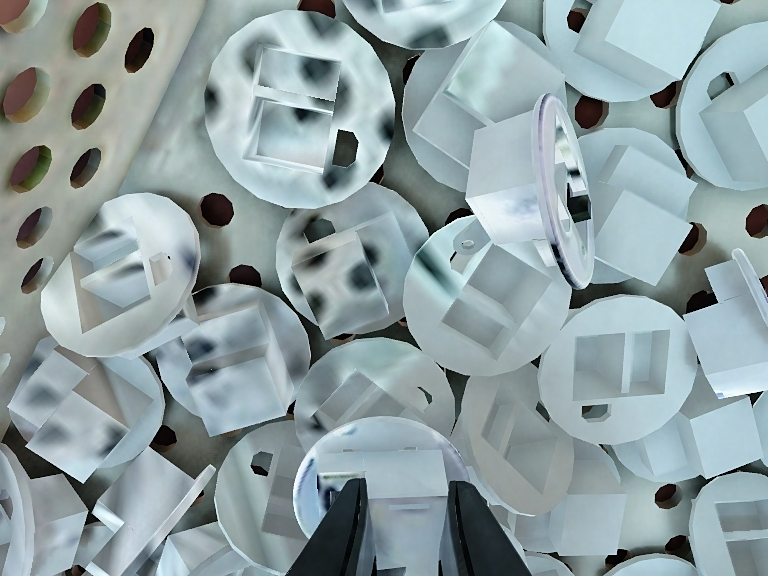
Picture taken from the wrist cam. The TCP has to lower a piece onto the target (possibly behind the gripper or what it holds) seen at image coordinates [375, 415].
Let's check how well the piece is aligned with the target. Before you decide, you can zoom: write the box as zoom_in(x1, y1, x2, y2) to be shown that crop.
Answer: zoom_in(140, 186, 530, 576)
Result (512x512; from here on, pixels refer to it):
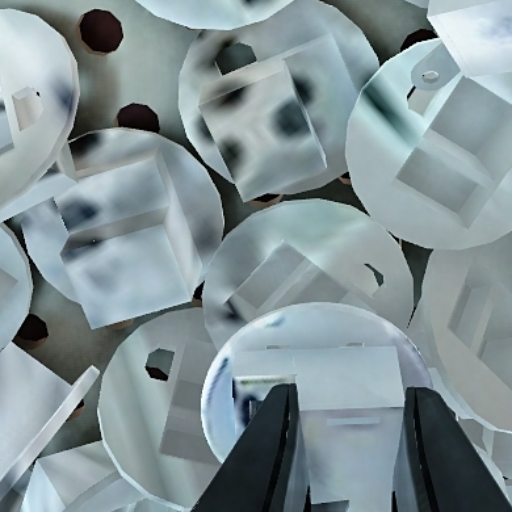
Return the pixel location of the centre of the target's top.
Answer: (309, 301)
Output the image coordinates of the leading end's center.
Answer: (317, 399)
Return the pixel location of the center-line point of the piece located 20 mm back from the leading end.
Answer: (323, 503)
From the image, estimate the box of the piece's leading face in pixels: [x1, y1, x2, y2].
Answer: [204, 298, 430, 492]
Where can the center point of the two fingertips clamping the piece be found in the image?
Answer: (347, 429)
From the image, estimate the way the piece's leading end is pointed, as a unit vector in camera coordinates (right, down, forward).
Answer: [-0.03, -0.27, 0.96]
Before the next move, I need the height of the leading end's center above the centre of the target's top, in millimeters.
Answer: 11 mm
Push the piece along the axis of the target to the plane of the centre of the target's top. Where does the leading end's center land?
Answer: (314, 357)
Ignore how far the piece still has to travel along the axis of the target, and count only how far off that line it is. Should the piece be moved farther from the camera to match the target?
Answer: No
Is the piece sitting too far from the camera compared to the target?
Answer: Yes
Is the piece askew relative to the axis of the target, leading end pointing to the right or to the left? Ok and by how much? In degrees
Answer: Right, 1.6°
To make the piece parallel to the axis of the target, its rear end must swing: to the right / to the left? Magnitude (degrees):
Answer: Right, 1.6°
